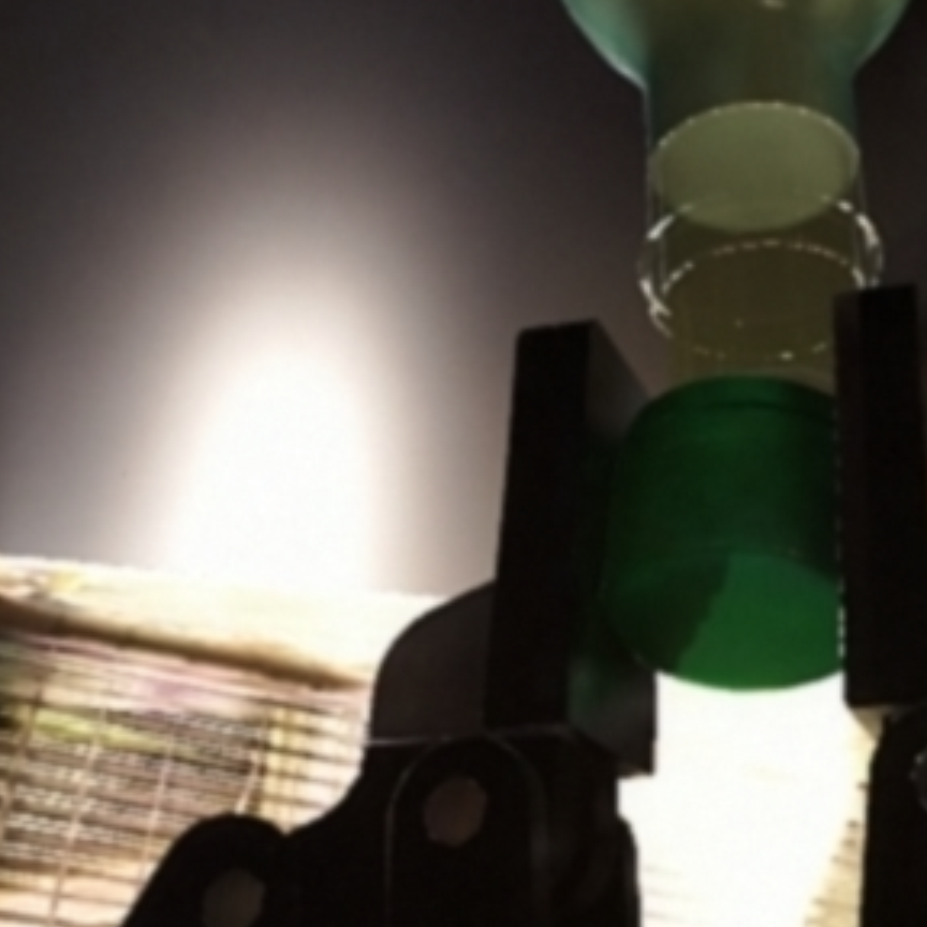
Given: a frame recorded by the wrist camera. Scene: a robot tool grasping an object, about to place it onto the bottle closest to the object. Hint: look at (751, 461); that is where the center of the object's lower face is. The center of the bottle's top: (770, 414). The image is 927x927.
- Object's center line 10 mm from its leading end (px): (745, 547)
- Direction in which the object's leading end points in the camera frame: [0.05, -0.75, 0.65]
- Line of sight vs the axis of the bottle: 62°
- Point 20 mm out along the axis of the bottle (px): (783, 601)
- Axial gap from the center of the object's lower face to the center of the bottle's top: 7.6 mm
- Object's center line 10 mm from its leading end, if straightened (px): (757, 558)
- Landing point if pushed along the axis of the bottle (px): (747, 391)
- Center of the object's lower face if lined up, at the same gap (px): (775, 482)
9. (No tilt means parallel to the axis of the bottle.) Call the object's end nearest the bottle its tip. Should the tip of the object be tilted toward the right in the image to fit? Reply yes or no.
no
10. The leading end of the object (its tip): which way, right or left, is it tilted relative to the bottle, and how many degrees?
Right, 6°
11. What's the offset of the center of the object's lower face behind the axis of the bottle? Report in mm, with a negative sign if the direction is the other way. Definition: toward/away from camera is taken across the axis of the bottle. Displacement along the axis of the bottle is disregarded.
-5.2
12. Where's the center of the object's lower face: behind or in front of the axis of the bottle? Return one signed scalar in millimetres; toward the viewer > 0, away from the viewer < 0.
+5.2
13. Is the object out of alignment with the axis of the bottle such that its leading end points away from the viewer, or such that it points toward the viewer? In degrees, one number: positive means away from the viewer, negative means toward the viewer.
+13
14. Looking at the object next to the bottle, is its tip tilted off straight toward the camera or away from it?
Its tip is tilted off away from the camera.
